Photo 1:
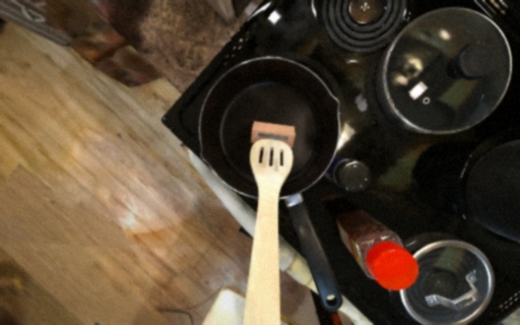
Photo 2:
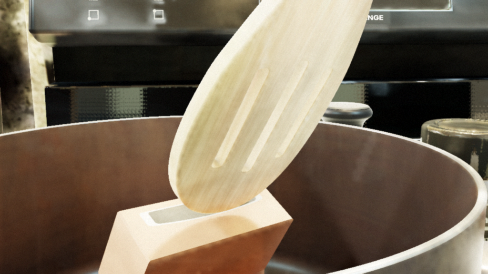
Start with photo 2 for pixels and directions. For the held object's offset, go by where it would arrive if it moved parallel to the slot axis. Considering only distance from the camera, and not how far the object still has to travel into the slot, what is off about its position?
It is too close to the camera
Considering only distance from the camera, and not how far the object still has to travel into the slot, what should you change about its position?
Move it farther from the camera
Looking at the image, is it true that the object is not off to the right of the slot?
No
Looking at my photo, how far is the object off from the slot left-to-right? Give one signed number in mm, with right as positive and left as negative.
+3.9 mm
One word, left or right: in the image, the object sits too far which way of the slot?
right
